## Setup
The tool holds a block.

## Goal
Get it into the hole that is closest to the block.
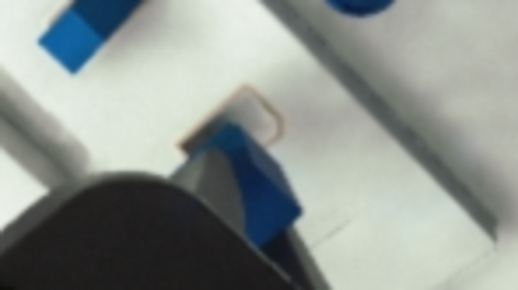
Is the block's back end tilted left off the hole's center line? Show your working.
Leading end at x=211, y=164
10 mm back along its center line: x=217, y=187
If it were straight, that would be at x=201, y=192
The difference has a component of 14.0 px right
At about 5.69 px/mm, that's 14.0 / 5.69 = 2.5 mm
Its back end leans asin(2.5 / 10) = 14° that way, so its leading end points left
Answer: No
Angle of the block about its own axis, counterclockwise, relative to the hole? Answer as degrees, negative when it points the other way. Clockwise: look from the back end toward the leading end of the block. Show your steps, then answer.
Across its leading end, its midline runs from x=179, y=193 to x=243, y=134
Matched to the hole, that would run from x=180, y=194 to x=242, y=133
So it's rolled about 2° clockwise
Answer: -2
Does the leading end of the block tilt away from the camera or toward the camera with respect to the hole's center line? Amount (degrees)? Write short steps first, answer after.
Leading end at x=211, y=164
10 mm back along its center line: x=217, y=187
If it were straight, that would be at x=201, y=192
The difference has a component of 7.5 px toward the camera
At about 4.78 px/mm, that's 7.5 / 4.78 = 1.6 mm
Its back end leans asin(1.6 / 10) = 9° that way, so its leading end points away from the camera
Answer: Away, 9°
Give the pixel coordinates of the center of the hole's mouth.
x=231, y=138
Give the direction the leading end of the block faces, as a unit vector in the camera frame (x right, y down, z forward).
[-0.10, -0.34, 0.93]
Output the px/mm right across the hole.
4.9
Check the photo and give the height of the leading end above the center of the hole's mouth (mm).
14.0 mm
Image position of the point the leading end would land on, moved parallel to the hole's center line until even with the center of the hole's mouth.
x=222, y=129
